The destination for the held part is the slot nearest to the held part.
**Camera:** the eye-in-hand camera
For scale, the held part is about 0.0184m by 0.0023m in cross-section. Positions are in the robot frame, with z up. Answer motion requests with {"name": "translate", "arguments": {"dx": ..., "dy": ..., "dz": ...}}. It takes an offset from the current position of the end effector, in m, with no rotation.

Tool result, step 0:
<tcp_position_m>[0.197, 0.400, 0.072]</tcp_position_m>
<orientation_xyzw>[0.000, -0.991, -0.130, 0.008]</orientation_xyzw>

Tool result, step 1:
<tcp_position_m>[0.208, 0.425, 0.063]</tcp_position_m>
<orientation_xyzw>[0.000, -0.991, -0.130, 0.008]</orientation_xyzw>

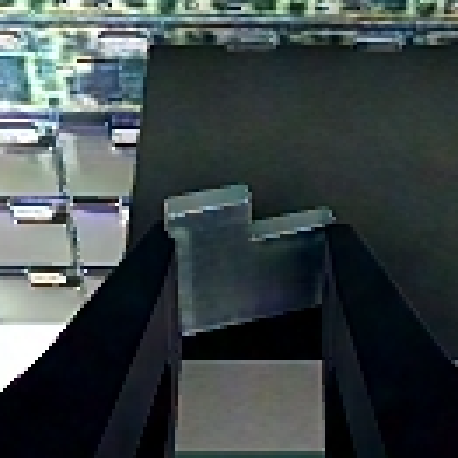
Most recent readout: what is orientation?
[0.000, -0.991, -0.130, 0.008]
